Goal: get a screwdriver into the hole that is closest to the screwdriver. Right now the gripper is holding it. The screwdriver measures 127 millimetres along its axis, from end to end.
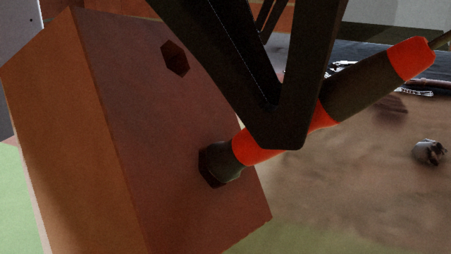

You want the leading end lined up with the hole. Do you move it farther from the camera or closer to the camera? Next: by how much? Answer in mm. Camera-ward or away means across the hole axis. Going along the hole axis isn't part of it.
0 mm
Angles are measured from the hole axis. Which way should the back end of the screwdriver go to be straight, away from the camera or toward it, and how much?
Away from the camera, 4 degrees.
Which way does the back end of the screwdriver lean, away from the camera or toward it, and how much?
Toward the camera, 4 degrees.
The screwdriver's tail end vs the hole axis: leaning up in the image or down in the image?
Up
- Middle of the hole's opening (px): (213, 166)
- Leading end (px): (216, 165)
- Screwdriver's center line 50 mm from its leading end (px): (321, 107)
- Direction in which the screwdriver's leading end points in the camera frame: [-0.68, 0.43, 0.59]
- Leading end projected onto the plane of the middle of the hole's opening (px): (213, 166)
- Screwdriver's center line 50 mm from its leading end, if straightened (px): (333, 122)
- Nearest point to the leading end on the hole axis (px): (216, 165)
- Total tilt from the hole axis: 8°
